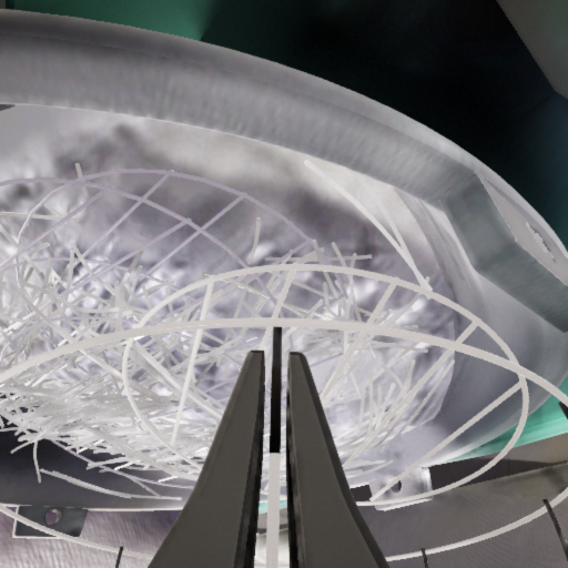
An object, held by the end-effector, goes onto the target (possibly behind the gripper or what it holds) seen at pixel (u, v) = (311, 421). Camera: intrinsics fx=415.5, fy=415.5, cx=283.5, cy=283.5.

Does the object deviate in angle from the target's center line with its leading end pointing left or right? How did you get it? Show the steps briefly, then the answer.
Leading end at (270, 497)
20 mm back along its center line: (269, 550)
If it were straight, that would be at (262, 548)
The difference has a component of 6.3 px right
At about 2.45 px/mm, that's 6.3 / 2.45 = 2.6 mm
Its back end leans asin(2.6 / 20) = 7° that way, so its leading end points left
So: left
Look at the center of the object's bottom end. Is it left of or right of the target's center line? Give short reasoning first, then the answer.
Leading end at (270, 497), target at (311, 421)
Gap along the axis ≈ 33.0 mm
Pushed straight on, it lands at (280, 430)
Its miss has a component of 29.9 px left
Scale that way ≈ 2.04 px/mm
Offset = 29.9 / 2.04 = 14.7 mm
So: left
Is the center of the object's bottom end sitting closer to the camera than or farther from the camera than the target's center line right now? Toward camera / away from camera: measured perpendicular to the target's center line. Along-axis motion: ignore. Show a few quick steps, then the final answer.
Leading end at (270, 497), target at (311, 421)
Gap along the axis ≈ 33.0 mm
Pushed straight on, it lands at (280, 430)
Its miss has a component of 13.5 px farther from the camera
Scale that way ≈ 1.09 px/mm
Offset = 13.5 / 1.09 = 12.4 mm
So: farther
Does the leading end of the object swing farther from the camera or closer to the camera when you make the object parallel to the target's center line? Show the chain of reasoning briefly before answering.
Leading end at (270, 497)
20 mm back along its center line: (269, 550)
If it were straight, that would be at (262, 548)
The difference has a component of 1.1 px farther from the camera
At about 0.82 px/mm, that's 1.1 / 0.82 = 1.3 mm
Its back end leans asin(1.3 / 20) = 4° that way, so its leading end points closer to the camera
So: farther
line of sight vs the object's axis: 72 degrees
